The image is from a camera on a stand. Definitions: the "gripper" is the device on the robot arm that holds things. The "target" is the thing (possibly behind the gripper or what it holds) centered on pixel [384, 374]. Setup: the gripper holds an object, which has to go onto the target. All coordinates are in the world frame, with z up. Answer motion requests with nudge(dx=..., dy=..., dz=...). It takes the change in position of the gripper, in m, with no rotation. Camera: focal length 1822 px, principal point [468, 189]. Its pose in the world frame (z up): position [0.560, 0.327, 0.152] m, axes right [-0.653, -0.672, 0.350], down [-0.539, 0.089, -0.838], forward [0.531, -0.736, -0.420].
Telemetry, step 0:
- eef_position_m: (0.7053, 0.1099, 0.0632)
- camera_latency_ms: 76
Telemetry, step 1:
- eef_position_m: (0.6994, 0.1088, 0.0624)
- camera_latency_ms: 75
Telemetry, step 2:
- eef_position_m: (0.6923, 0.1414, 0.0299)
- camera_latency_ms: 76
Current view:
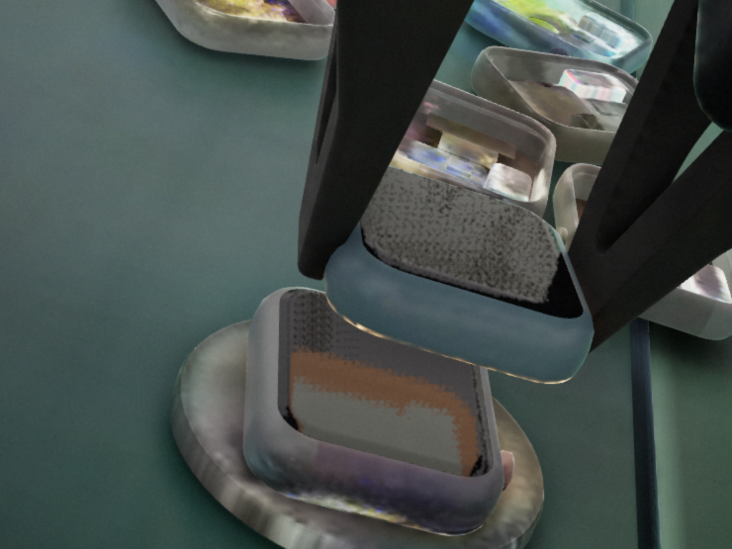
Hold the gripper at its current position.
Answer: nudge(dx=0.0000, dy=0.0000, dz=0.0000)
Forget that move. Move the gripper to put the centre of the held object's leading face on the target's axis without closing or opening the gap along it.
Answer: nudge(dx=0.0014, dy=0.0029, dz=0.0000)
